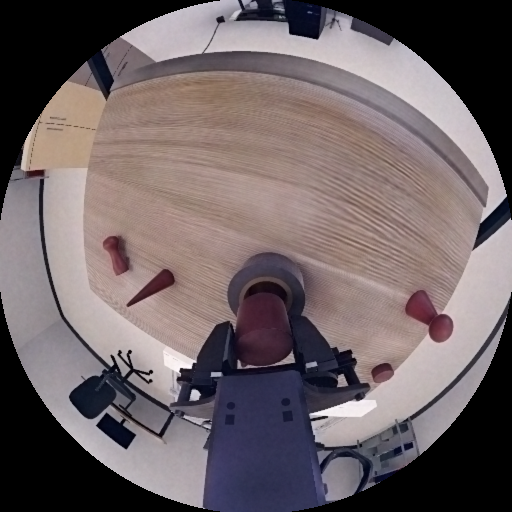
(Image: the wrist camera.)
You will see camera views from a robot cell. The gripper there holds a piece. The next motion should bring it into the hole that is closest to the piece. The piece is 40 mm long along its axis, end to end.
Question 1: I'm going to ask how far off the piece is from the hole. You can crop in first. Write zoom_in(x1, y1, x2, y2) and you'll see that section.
zoom_in(220, 250, 340, 370)
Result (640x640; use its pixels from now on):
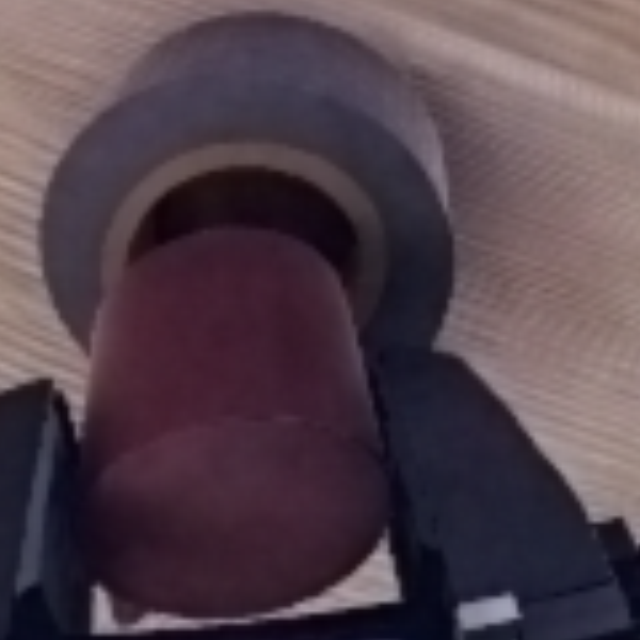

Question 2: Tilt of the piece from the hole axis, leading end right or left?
left

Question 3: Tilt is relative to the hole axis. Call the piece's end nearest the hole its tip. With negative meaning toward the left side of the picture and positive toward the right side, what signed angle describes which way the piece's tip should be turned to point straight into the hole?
+12°

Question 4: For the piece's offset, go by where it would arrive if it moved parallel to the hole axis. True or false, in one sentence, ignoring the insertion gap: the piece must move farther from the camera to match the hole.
False, it must not move farther from the camera.

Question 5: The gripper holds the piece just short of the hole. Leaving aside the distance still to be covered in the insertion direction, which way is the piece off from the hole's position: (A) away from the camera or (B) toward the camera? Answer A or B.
A

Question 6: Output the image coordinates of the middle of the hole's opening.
(240, 273)

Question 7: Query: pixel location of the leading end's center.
(218, 333)

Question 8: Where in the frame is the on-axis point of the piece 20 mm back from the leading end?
(224, 422)

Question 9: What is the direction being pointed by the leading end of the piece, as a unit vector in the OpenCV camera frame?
[-0.01, -0.34, 0.94]

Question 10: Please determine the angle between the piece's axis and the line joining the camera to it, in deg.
38

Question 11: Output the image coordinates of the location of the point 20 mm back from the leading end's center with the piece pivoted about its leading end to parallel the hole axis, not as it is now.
(194, 416)

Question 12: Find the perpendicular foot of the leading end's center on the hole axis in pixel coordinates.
(226, 324)

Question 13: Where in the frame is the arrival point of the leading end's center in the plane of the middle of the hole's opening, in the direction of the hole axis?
(233, 282)
